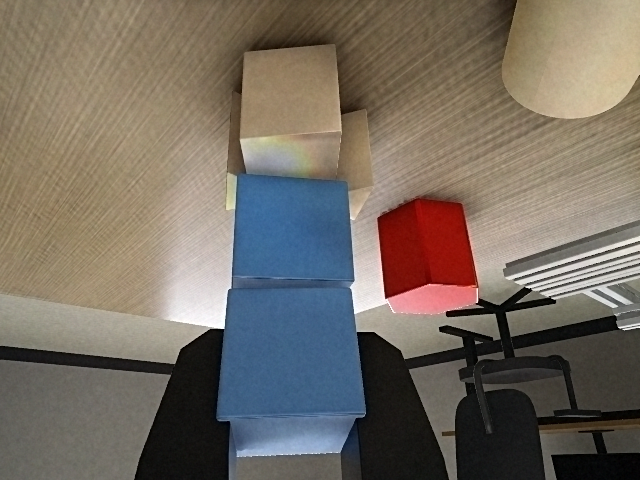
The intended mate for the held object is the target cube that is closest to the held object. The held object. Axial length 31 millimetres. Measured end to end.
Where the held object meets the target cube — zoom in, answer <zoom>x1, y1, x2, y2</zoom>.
<zoom>150, 200, 430, 480</zoom>
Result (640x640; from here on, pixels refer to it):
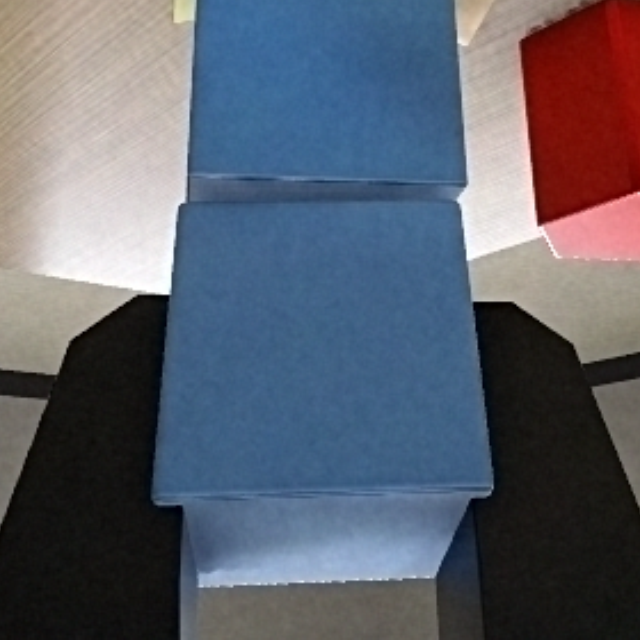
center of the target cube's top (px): (314, 225)
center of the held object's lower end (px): (318, 267)
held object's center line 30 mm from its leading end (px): (322, 534)
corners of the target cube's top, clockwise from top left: (185, 174), (471, 185), (414, 264), (183, 258)
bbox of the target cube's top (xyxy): [183, 174, 471, 264]
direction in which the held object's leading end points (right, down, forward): [-0.05, -0.77, 0.64]
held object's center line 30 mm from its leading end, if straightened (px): (318, 546)
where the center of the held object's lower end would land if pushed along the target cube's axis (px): (318, 225)
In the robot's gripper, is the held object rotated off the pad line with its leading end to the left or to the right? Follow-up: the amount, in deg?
left, 0.2°
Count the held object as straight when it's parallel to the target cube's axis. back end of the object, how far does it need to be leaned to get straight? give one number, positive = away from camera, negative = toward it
+13.7°
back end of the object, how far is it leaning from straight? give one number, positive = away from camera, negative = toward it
-13.7°
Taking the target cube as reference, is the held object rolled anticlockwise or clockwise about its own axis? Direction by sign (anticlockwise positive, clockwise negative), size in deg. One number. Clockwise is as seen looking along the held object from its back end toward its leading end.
6.1
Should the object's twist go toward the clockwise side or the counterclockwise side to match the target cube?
clockwise
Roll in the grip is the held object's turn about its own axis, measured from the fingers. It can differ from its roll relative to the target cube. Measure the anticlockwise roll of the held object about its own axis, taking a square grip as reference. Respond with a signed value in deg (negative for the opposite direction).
1.2
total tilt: 13.7°
